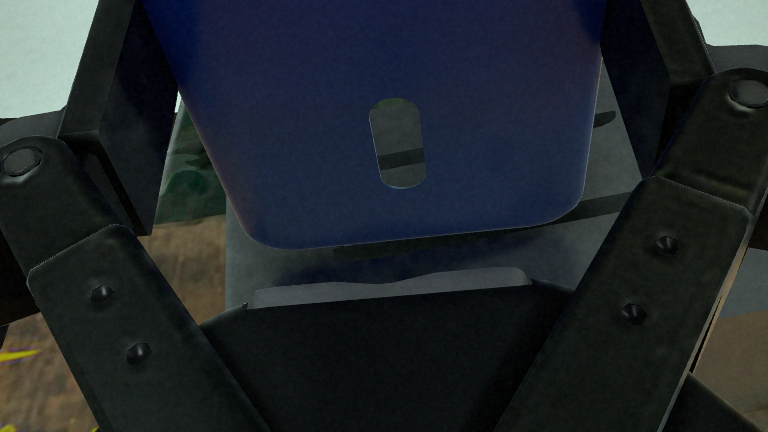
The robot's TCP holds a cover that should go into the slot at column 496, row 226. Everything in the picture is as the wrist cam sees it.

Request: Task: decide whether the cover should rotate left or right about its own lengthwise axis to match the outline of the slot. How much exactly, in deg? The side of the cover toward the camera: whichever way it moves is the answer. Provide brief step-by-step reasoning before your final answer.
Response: Across its lower end, its midline runs from (268, 249) to (561, 219)
Matched to the slot, that would run from (268, 261) to (558, 206)
So it's rolled about 6° left
So: 6° right

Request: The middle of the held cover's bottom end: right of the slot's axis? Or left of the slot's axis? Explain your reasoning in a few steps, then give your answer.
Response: Lower end at (413, 234), slot at (496, 226)
Gap along the axis ≈ 3.7 mm
Pushed straight in, it lands at (415, 244)
Its miss has a component of 82.6 px left
Scale that way ≈ 4.17 px/mm
Offset = 82.6 / 4.17 = 19.8 mm
So: left

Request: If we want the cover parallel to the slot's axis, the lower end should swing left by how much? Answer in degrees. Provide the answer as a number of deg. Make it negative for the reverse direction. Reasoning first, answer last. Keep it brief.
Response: Lower end at (413, 234)
50 mm back along its center line: (390, 86)
If it were straight, that would be at (384, 62)
The difference has a component of 4.9 px right
At about 5.26 px/mm, that's 4.9 / 5.26 = 0.9 mm
Its back end leans asin(0.9 / 50) = 1° that way, so its lower end points left
So: -1

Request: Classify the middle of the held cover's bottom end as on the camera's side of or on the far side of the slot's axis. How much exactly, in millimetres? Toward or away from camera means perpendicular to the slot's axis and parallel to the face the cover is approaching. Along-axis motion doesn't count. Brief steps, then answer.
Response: Lower end at (413, 234), slot at (496, 226)
Gap along the axis ≈ 3.7 mm
Pushed straight in, it lands at (415, 244)
Its miss has a component of 9.1 px towards the camera
Scale that way ≈ 3.11 px/mm
Offset = 9.1 / 3.11 = 2.9 mm
So: 2.9 mm to the camera's side

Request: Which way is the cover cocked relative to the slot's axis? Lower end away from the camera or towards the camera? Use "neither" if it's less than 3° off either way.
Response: away

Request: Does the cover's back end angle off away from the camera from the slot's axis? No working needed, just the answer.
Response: no

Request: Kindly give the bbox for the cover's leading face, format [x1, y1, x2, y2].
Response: [269, 211, 561, 253]

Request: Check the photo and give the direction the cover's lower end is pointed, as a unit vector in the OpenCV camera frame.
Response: [0.12, 0.57, 0.81]

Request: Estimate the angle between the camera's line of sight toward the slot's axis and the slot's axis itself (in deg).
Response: 42
